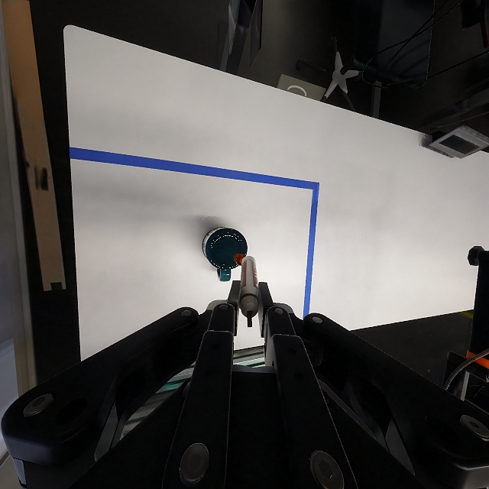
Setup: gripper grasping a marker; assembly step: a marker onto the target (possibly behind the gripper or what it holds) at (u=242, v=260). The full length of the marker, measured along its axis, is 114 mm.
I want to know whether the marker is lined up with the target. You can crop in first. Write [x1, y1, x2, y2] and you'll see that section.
[200, 220, 300, 320]
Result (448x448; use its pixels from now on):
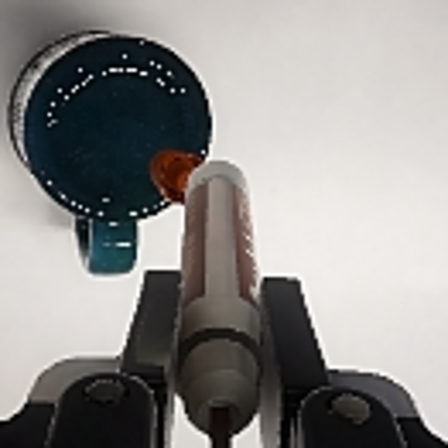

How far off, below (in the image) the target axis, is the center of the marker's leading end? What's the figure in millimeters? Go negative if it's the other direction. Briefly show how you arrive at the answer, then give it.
Leading end at (217, 189), target at (188, 182)
Gap along the axis ≈ 37.3 mm
Pushed straight on, it lands at (184, 167)
Its miss has a component of 14.7 px up in the image
Scale that way ≈ 2.92 px/mm
Offset = 14.7 / 2.92 = 5.0 mm
Answer: -5.0

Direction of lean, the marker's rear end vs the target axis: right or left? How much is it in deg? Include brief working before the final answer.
Leading end at (217, 189)
50 mm back along its center line: (218, 263)
If it were straight, that would be at (284, 231)
The difference has a component of 62.3 px left
At about 4.23 px/mm, that's 62.3 / 4.23 = 14.7 mm
Its rear end leans asin(14.7 / 50) = 17° that way, so its leading end points right
Answer: left, 17°

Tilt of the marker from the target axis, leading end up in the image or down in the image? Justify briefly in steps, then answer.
Leading end at (217, 189)
50 mm back along its center line: (218, 263)
If it were straight, that would be at (284, 231)
The difference has a component of 29.4 px down in the image
At about 4.39 px/mm, that's 29.4 / 4.39 = 6.7 mm
Its rear end leans asin(6.7 / 50) = 8° that way, so its leading end points up in the image
Answer: up

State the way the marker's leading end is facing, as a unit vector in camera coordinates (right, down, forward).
[0.02, -0.22, 0.97]

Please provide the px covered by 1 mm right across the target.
2.8
